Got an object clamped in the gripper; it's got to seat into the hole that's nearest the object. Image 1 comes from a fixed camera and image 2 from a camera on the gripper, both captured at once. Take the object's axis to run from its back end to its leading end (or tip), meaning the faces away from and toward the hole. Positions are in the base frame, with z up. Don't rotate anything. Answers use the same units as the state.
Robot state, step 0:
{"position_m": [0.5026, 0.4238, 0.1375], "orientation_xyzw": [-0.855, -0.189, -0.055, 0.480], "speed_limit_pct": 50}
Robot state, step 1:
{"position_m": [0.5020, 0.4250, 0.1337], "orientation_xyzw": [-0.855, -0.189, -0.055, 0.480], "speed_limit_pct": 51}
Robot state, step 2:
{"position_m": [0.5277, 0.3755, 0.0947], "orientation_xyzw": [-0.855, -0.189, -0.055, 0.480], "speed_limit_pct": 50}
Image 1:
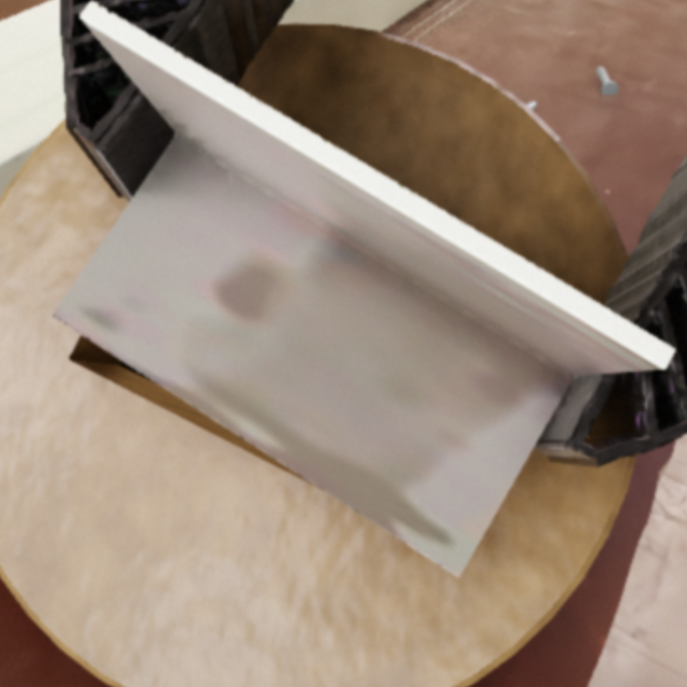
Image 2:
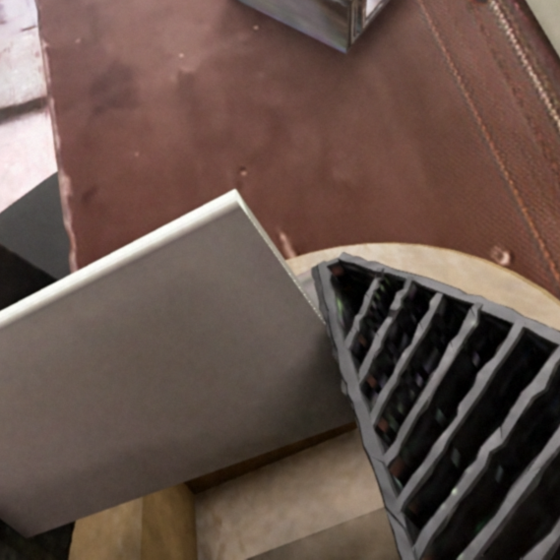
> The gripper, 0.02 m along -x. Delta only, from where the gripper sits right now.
[-0.0200, 0.0000, 0.0000]
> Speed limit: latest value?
50%
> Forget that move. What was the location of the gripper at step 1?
[0.5020, 0.4250, 0.1337]
